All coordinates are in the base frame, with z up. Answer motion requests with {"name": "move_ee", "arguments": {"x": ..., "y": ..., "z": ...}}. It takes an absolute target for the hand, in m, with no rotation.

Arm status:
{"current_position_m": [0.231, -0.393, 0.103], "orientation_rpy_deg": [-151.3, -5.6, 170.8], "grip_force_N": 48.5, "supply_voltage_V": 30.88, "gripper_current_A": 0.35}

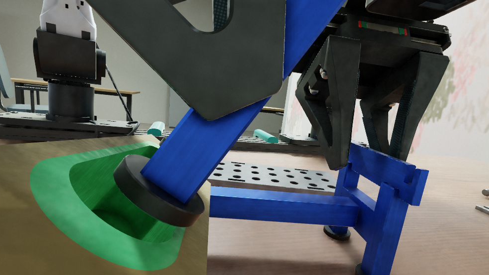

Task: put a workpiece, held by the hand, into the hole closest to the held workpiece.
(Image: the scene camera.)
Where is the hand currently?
[0.231, -0.393, 0.103]
